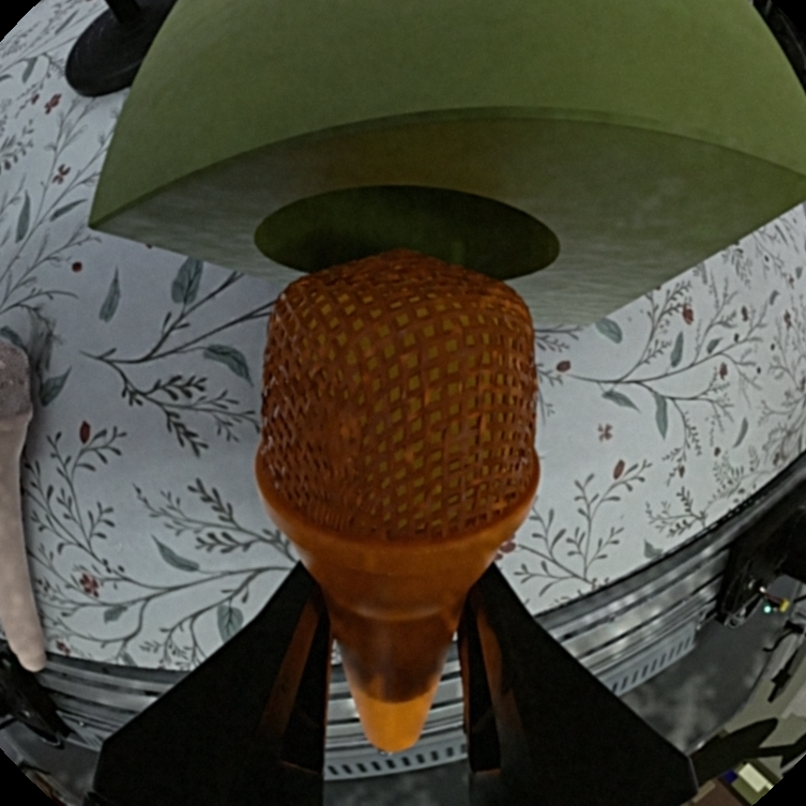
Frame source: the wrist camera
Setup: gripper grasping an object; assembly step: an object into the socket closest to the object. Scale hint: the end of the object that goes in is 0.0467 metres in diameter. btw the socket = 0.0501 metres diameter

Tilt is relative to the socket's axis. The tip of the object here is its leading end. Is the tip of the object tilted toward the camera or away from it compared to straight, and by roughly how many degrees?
Toward the camera, 20.2°

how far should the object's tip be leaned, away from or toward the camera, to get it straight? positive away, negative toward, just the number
+20.2°

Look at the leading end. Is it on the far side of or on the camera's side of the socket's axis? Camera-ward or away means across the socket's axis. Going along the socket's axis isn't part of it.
camera's side

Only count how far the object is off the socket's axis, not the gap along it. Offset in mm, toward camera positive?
9 mm

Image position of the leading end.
(402, 247)

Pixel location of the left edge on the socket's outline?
(263, 255)

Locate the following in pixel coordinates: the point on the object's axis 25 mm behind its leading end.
(398, 403)

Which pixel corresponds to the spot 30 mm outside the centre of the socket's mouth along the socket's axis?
(399, 432)

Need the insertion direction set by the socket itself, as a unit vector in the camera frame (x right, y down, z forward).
[0.04, -1.00, -0.08]

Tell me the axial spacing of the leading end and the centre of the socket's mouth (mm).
2

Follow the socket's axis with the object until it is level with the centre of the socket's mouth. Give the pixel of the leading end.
(403, 236)

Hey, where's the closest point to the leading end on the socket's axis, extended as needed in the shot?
(406, 263)

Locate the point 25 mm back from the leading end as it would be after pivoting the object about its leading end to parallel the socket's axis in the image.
(396, 420)

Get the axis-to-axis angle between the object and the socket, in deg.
20.2
